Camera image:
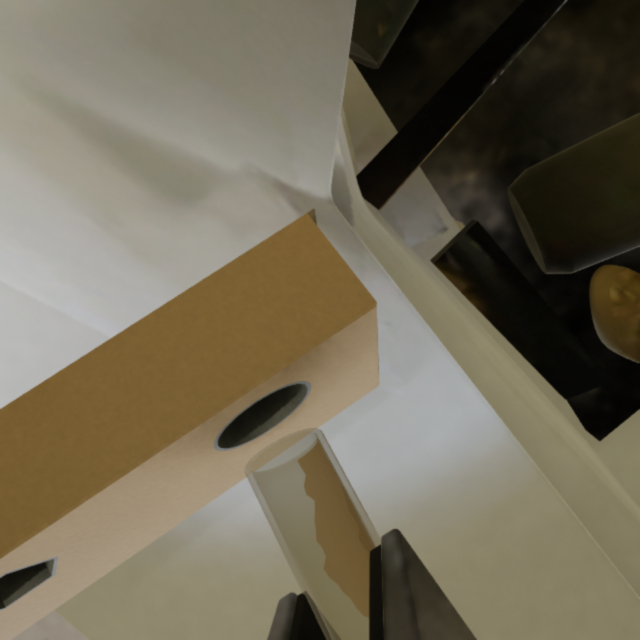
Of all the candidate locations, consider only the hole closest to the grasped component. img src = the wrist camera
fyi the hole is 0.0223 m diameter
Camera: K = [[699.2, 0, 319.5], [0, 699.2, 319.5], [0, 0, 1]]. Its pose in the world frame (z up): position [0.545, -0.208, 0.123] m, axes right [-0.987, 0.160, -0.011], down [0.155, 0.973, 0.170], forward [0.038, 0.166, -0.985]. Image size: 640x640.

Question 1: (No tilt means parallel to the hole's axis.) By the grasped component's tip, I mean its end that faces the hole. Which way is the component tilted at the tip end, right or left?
Right
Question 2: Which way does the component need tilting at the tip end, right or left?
Left
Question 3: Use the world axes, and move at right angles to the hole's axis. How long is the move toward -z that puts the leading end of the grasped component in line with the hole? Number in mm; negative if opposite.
-8.0
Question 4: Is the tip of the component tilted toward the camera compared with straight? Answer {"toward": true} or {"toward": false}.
{"toward": false}
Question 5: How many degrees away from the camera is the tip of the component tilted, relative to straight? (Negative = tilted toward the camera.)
4°
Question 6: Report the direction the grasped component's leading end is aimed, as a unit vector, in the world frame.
[0.35, -0.77, -0.54]
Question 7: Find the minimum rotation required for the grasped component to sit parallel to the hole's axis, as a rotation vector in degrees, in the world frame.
[-4, -5, 4]
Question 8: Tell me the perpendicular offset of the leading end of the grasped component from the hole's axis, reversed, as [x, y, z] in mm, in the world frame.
[-0.6, -5.2, 8.0]
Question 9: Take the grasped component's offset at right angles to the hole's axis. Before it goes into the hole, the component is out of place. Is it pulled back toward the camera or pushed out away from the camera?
Pushed out
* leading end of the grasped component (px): (283, 451)
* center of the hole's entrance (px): (263, 416)
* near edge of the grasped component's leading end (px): (276, 440)
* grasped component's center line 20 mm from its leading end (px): (325, 534)
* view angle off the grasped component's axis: 73 deg
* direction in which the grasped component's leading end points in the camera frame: [-0.46, -0.78, 0.42]
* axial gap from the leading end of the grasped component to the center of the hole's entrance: 6.4 mm
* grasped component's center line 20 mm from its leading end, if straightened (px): (334, 529)
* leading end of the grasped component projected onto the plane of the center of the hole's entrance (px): (268, 428)
